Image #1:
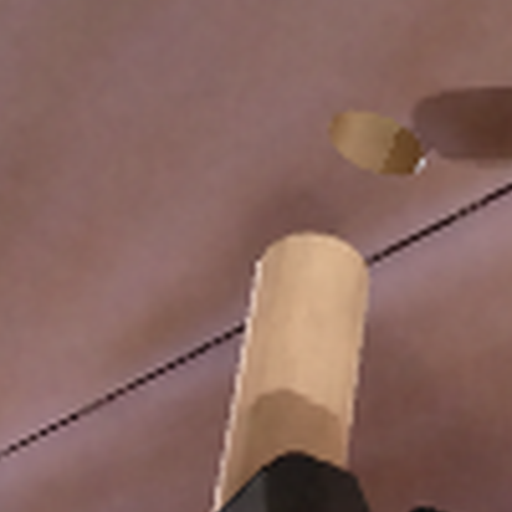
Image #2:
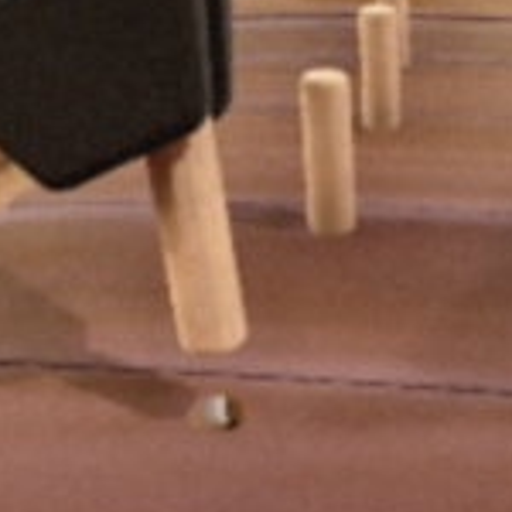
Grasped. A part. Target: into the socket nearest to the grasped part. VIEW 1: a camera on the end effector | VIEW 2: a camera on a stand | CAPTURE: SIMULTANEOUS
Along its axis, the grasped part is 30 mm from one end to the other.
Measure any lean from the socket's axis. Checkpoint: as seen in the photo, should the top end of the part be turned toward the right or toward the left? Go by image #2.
right
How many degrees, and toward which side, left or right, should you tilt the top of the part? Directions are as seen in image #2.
4 degrees, right
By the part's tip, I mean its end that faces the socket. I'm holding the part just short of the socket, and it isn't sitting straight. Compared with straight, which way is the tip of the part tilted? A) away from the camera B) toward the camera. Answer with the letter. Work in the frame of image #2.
B
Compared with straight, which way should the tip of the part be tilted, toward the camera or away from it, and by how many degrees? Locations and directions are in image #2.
Away from the camera, 13°
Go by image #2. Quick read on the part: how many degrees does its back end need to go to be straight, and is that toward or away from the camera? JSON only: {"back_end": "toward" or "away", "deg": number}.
{"back_end": "toward", "deg": 13}
